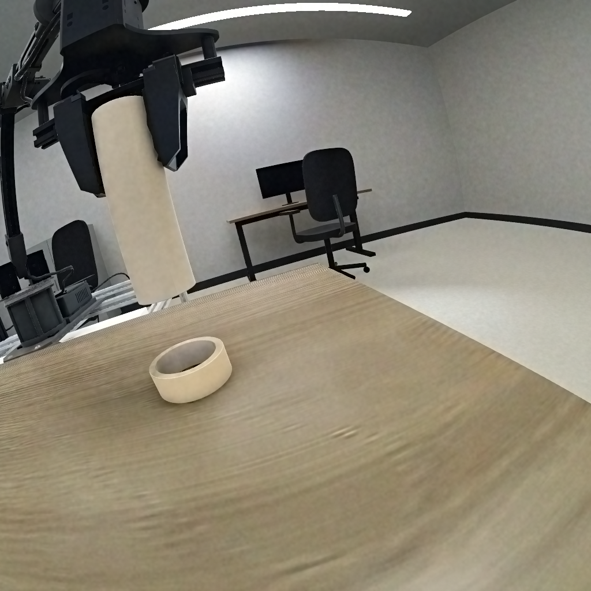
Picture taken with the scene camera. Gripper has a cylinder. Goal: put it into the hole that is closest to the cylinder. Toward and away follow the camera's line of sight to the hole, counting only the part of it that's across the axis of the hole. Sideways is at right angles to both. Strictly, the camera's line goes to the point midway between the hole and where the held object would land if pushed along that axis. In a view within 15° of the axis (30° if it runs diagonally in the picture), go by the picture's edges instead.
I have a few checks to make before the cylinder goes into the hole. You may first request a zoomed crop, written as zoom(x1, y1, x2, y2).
zoom(0, 50, 350, 400)
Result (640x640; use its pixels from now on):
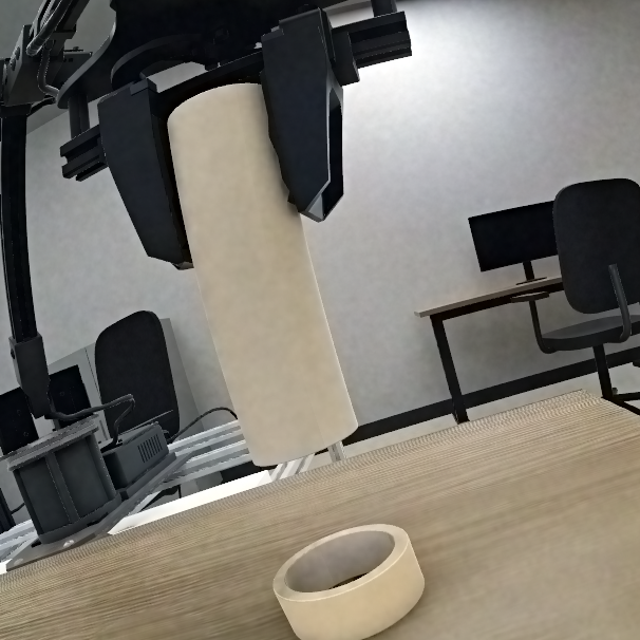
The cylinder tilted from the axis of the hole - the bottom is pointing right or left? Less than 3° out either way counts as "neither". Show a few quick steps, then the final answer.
Bottom at (305,443)
50 mm back along its center line: (250,253)
If it were straight, that would be at (250,254)
The difference has a component of 0.1 px right
At about 3.99 px/mm, that's 0.1 / 3.99 = 0.0 mm
Its back end leans asin(0.0 / 50) = 0° that way
Answer: neither
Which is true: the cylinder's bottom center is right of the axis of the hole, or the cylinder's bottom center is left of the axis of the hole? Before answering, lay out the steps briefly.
Bottom at (305,443), hole at (338,558)
Gap along the axis ≈ 33.1 mm
Pushed straight in, it lands at (348,556)
Its miss has a component of 9.5 px right
Scale that way ≈ 3.57 px/mm
Offset = 9.5 / 3.57 = 2.7 mm
Answer: right
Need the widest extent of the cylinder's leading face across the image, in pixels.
111
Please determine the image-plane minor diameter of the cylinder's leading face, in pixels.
23
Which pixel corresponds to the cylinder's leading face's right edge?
(357,424)
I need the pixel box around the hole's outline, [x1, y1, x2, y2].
[285, 529, 393, 591]
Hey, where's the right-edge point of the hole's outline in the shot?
(393,536)
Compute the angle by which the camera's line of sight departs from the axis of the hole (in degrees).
67
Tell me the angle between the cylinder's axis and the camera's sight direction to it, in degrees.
79
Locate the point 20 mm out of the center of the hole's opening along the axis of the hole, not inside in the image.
(312,492)
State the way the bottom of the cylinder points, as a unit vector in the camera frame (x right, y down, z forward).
[0.22, 0.92, 0.33]
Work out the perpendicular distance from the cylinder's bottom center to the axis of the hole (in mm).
2.8
